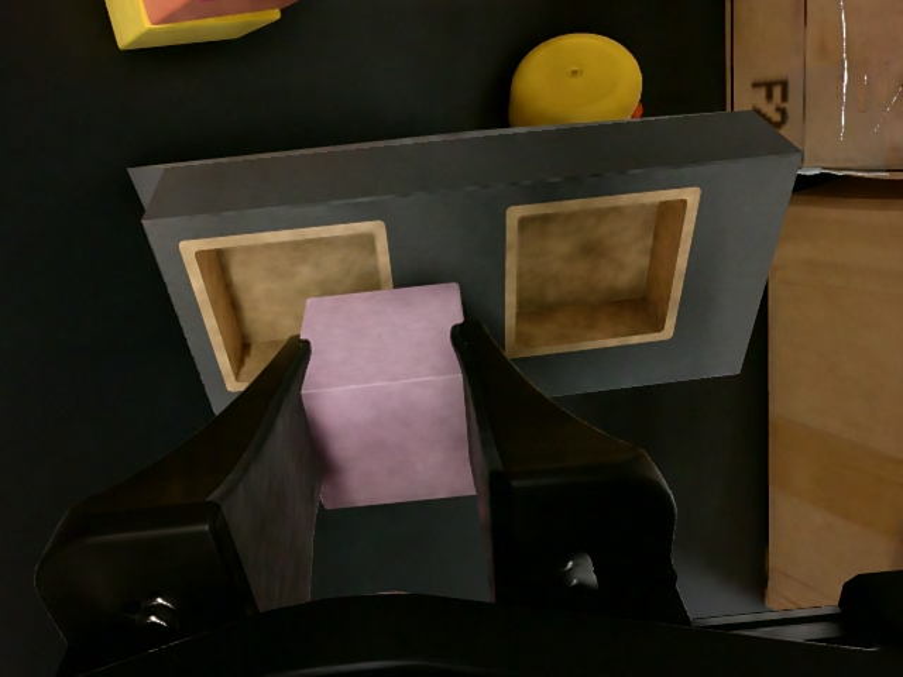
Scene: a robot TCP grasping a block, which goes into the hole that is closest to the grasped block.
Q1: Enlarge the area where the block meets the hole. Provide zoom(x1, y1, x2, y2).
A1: zoom(80, 110, 610, 640)
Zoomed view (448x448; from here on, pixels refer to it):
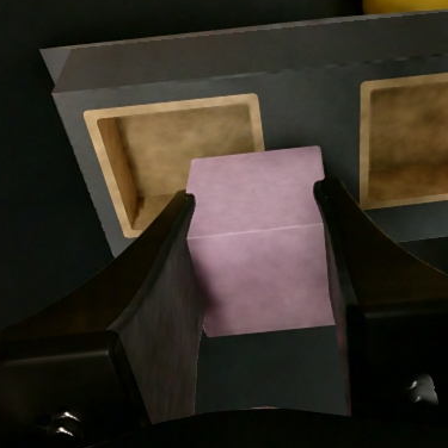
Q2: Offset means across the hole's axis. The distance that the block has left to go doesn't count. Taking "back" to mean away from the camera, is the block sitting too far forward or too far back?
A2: too far back
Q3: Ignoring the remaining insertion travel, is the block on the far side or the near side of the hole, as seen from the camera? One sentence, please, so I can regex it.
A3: It is on the far side.
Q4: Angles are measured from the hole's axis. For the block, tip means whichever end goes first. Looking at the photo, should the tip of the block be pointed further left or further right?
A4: It should be pointed further left.
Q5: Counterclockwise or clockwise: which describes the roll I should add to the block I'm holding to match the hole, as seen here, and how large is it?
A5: Clockwise, 2°.
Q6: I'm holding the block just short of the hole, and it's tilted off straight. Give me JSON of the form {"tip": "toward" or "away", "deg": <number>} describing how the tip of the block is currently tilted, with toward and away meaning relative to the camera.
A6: {"tip": "away", "deg": 2}
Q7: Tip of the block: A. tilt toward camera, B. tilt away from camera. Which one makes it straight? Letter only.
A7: A
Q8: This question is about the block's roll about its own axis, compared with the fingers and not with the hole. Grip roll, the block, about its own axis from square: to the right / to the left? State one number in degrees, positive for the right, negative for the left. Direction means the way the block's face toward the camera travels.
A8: -1
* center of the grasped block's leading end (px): (264, 201)
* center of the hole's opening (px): (186, 171)
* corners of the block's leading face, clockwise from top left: (189, 158), (320, 143), (329, 240), (214, 252)
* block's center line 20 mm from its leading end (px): (264, 249)
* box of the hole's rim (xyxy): [94, 102, 264, 230]
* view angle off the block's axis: 38 degrees
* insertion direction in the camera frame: [-0.12, -0.63, 0.77]
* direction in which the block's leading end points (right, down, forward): [-0.07, -0.60, 0.80]
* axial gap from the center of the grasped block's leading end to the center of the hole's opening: 2.1 mm
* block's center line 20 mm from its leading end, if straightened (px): (268, 250)
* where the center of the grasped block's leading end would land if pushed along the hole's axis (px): (263, 197)
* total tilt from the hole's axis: 4 degrees
